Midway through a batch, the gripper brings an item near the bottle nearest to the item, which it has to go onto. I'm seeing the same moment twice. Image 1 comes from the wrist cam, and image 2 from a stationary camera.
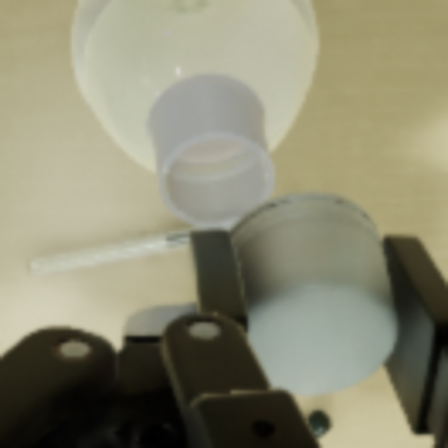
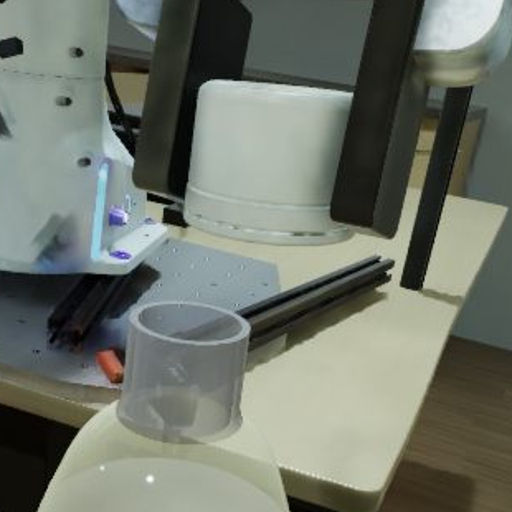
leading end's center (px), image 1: [300, 254]
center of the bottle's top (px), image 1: [217, 182]
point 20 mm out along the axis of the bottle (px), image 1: [227, 241]
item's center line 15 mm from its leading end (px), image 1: [309, 307]
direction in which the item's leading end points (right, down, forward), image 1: [-0.02, -0.62, 0.78]
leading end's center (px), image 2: [269, 226]
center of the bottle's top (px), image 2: [191, 320]
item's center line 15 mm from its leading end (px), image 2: [278, 141]
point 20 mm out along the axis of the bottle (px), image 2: [202, 224]
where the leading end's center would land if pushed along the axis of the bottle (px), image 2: [251, 340]
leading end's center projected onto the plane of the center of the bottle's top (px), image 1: [282, 185]

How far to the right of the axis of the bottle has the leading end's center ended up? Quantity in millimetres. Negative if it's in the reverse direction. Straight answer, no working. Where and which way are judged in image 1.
13.4

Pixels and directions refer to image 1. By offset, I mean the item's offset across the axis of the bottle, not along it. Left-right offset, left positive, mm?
-13.4 mm

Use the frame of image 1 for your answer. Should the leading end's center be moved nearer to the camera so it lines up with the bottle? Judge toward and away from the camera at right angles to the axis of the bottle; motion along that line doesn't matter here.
yes

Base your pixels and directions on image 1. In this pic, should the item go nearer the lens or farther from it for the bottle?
Nearer

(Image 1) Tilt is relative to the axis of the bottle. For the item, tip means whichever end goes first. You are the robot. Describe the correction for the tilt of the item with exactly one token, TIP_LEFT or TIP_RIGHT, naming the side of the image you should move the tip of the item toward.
TIP_LEFT

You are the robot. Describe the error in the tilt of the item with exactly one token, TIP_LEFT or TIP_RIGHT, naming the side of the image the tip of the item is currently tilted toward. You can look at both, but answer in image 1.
TIP_RIGHT

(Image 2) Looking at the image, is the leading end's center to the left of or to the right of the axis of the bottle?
right

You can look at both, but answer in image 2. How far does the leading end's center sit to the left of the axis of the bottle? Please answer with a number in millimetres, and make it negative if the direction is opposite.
-12.6
